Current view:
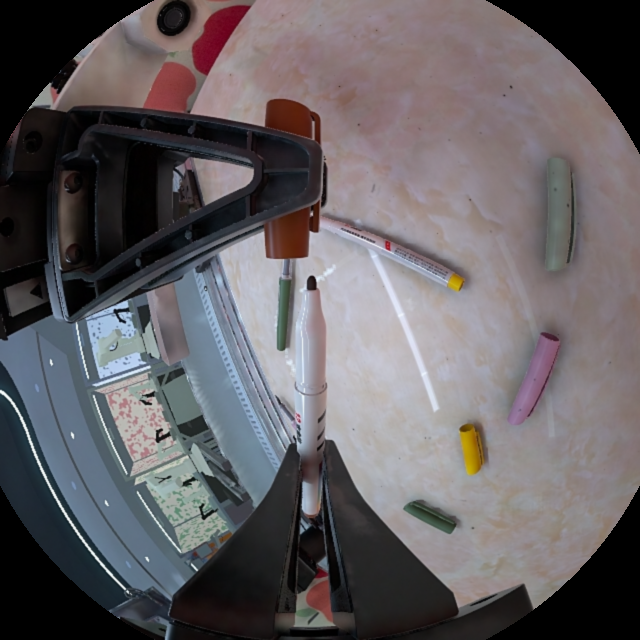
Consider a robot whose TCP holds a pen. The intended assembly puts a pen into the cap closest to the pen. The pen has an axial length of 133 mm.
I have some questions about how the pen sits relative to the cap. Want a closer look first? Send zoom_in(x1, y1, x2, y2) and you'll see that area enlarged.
zoom_in(230, 210, 420, 400)
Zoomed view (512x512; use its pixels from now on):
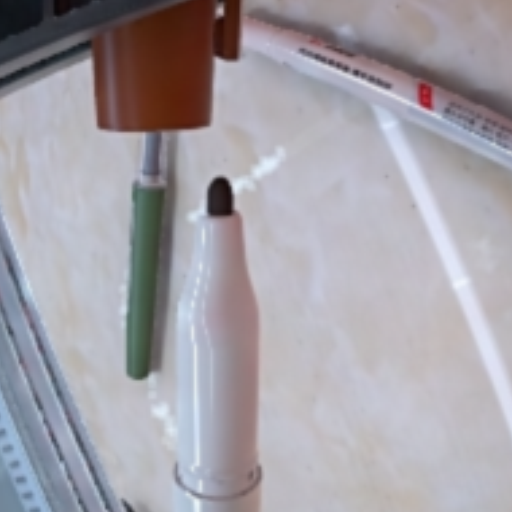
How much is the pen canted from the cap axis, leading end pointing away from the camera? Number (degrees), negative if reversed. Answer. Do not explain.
-5
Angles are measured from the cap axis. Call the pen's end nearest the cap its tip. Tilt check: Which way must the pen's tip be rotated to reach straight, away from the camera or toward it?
The tip must be rotated 5° away from the camera.
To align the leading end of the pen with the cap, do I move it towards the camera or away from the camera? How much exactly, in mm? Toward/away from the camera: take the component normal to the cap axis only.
Unclear from this view: probably between 3.0 mm towards and 8.0 mm away. I'd look again from closer, or from another side.
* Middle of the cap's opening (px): (154, 126)
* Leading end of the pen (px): (220, 176)
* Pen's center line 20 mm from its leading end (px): (218, 371)
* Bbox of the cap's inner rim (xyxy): [104, 122, 204, 131]
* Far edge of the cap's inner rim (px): (156, 122)
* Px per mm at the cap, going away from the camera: 1.1
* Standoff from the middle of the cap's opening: 4.2 mm
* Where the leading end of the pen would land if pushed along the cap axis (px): (220, 129)
